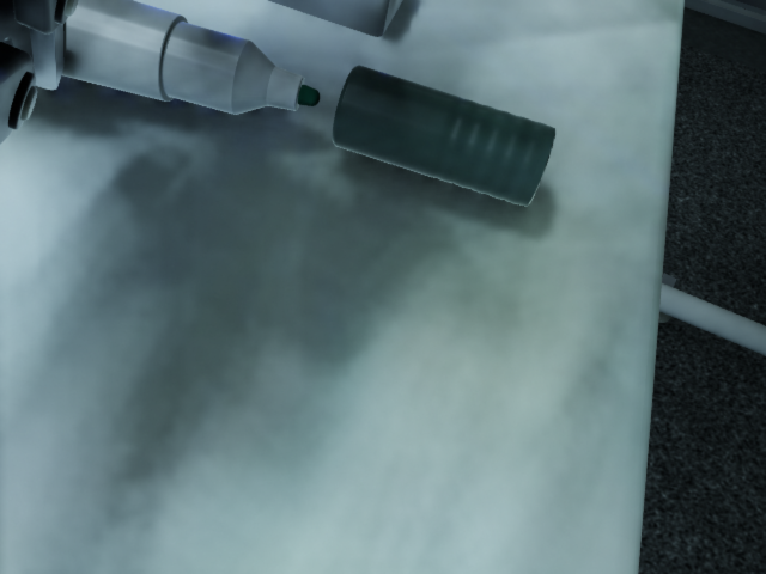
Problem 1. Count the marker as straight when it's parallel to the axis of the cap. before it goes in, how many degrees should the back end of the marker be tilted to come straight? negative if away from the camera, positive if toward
-6.7°
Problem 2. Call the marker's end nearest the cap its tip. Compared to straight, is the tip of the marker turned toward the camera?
No
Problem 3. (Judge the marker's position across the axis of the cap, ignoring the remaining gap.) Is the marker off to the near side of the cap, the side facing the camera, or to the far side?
near
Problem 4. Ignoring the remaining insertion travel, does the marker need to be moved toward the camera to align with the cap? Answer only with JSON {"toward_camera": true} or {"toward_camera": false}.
{"toward_camera": false}
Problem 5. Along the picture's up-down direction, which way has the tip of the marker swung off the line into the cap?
Upward
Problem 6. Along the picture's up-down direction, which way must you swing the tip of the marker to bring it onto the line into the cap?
Downward
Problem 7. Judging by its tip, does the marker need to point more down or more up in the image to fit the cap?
down
